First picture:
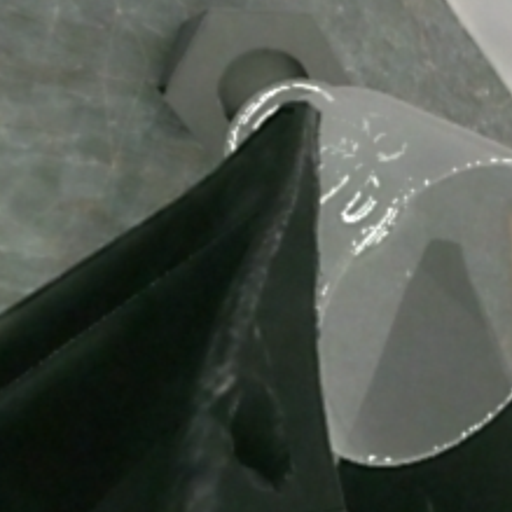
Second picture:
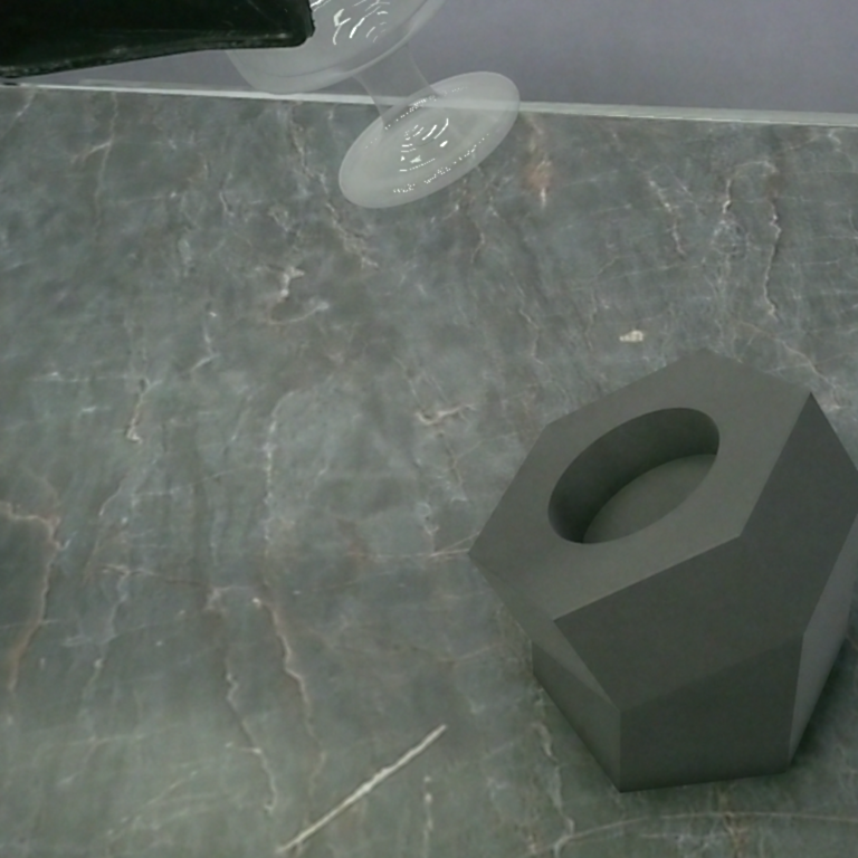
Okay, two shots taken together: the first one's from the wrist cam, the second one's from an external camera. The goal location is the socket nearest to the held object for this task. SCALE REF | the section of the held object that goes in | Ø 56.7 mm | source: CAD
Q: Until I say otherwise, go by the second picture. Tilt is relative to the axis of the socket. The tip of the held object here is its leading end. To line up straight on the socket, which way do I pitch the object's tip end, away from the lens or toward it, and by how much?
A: Toward the lens, 6°
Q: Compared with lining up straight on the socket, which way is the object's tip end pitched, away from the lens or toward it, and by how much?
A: Away from the lens, 6°
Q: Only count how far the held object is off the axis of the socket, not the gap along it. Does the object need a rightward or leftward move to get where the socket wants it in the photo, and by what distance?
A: Leftward, 4.5 mm
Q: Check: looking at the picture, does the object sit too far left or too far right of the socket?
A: Too far right
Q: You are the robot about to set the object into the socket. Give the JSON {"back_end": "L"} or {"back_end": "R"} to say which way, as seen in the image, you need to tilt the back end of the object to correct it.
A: {"back_end": "L"}
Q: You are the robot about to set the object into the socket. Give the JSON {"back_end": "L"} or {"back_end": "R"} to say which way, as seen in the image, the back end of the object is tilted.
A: {"back_end": "R"}
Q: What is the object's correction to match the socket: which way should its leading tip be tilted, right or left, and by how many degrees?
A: Right, 2 degrees
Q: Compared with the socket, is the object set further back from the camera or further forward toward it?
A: Further back
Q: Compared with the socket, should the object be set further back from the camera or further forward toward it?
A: Further forward
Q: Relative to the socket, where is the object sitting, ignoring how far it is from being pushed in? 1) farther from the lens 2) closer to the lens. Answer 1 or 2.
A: 1
